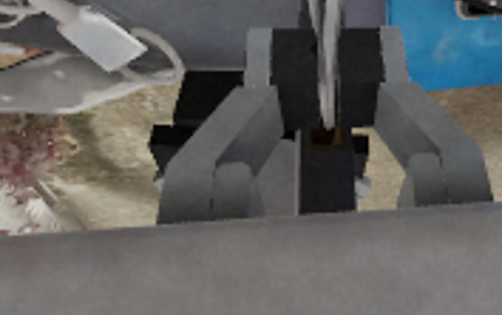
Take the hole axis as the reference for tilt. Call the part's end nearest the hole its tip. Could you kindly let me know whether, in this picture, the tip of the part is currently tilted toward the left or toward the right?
The tip is tilted toward the right.
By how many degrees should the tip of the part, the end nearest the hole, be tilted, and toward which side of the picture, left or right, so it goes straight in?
5.3° to the left
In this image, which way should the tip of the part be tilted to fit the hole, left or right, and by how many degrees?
Left, 5.3 degrees
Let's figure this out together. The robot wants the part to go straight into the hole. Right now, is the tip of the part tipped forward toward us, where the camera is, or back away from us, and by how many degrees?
Back away from us, 4.7 degrees.
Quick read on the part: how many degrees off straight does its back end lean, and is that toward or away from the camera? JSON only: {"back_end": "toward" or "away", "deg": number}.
{"back_end": "toward", "deg": 4.7}
